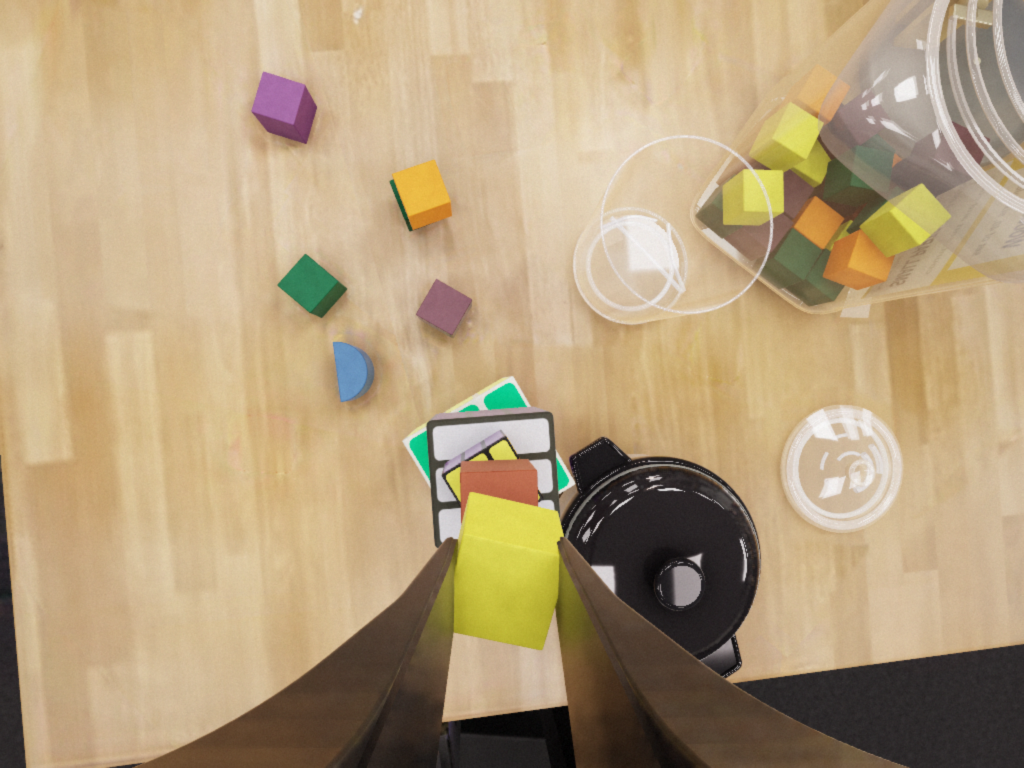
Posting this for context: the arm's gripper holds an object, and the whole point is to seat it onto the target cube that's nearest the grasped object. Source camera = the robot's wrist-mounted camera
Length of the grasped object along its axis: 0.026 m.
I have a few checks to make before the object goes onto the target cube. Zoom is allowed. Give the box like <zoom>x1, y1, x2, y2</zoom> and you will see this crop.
<zoom>410, 410, 640, 640</zoom>
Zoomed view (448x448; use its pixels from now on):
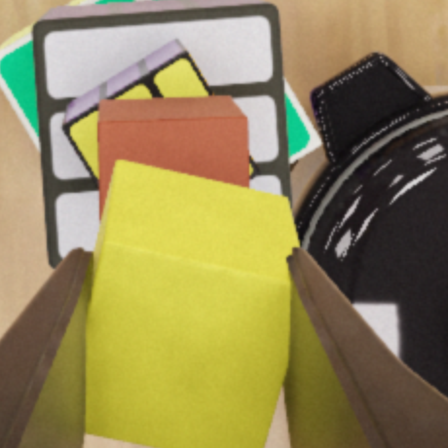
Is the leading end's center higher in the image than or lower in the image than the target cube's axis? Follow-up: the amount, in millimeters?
Lower, 3.4 mm
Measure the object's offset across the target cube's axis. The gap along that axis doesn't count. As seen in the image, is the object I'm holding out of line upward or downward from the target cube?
downward
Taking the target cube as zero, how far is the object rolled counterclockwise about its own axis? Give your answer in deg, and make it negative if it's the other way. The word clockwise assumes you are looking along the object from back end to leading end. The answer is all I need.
-15
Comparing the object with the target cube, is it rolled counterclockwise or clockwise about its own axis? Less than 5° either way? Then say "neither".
Clockwise
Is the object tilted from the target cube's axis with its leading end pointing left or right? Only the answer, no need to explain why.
Right
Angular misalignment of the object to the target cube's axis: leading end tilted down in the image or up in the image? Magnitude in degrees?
Up, 11°
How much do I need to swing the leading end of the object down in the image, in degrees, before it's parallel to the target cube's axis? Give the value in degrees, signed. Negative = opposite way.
+11
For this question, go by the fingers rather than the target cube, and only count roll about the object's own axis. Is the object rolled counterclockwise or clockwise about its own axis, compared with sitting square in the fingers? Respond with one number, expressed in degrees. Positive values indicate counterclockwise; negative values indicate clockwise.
-13
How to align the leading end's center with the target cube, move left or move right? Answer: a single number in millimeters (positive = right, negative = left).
+0.4
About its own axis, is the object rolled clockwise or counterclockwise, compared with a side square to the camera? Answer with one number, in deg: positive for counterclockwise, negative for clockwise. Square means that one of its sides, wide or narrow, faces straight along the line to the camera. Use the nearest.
-14
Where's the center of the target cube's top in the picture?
[175, 195]
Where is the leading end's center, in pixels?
[182, 256]
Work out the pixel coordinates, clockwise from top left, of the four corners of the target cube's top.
[96, 121], [249, 115], [253, 267], [100, 276]
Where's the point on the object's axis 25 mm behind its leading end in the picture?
[182, 356]
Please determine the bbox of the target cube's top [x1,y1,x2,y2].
[96, 115, 253, 276]
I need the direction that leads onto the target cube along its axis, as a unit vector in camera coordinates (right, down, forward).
[-0.09, 0.00, 1.00]
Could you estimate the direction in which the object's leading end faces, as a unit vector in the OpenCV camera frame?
[-0.02, -0.19, 0.98]
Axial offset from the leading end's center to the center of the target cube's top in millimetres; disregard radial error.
Can't tell exactly from nearly end-on: about 13 to 32 mm. A look from the side would settle it.
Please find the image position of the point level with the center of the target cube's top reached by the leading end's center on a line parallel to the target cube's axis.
[172, 215]
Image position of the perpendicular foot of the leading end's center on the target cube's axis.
[184, 232]
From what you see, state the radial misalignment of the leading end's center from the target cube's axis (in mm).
3.5 mm
